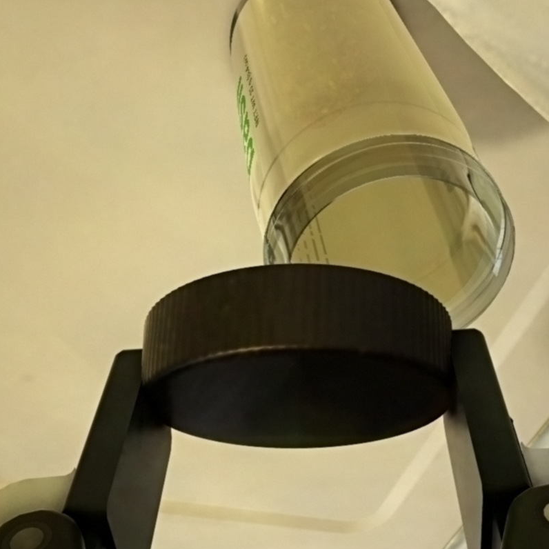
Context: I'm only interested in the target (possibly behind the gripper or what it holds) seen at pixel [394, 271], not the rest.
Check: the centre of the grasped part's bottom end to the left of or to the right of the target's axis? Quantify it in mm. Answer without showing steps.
Left, 19 mm
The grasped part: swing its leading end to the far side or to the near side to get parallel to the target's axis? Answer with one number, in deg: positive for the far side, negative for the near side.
22
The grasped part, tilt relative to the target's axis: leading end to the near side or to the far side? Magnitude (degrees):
Near side, 22 deg
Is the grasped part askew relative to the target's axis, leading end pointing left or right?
Right
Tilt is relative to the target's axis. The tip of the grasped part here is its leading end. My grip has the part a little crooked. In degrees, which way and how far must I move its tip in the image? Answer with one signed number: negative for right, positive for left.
12°
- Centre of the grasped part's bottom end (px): (298, 334)
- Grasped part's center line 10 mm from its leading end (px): (299, 390)
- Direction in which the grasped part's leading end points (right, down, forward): [-0.02, -0.91, 0.42]
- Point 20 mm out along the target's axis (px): (421, 347)
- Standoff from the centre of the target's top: 11 mm
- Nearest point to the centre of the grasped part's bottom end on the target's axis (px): (409, 313)
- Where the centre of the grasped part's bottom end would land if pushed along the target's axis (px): (290, 291)
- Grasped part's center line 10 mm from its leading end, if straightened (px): (306, 376)
